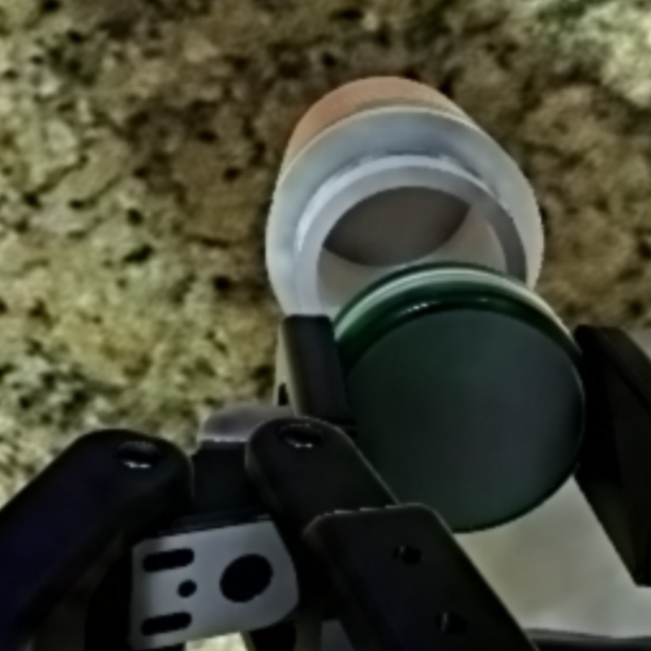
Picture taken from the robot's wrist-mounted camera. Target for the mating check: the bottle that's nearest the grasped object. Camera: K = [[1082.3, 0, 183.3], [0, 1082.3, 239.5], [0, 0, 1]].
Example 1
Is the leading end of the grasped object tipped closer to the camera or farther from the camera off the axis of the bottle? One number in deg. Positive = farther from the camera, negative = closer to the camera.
-7
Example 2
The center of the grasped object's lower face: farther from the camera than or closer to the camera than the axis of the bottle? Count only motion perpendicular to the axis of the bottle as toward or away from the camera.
farther
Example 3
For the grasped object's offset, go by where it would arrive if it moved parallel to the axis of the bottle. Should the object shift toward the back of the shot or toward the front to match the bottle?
Toward the front
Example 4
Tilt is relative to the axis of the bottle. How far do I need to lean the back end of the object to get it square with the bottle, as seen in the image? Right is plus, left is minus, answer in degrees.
-3°
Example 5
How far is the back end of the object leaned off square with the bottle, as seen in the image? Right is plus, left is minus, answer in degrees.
3°
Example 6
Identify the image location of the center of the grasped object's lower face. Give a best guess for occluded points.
(440,379)
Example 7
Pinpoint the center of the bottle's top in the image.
(410,278)
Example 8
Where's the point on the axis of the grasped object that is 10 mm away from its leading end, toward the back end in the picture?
(452,409)
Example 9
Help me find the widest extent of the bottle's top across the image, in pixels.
233
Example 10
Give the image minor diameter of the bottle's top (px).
216
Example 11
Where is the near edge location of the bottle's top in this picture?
(379,169)
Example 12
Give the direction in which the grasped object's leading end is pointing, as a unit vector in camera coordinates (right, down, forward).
[0.04, -0.33, 0.94]
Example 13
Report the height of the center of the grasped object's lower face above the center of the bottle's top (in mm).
14
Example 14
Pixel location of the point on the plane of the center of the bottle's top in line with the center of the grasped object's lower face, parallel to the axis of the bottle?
(432,351)
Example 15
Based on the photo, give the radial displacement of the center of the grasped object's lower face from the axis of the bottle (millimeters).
13
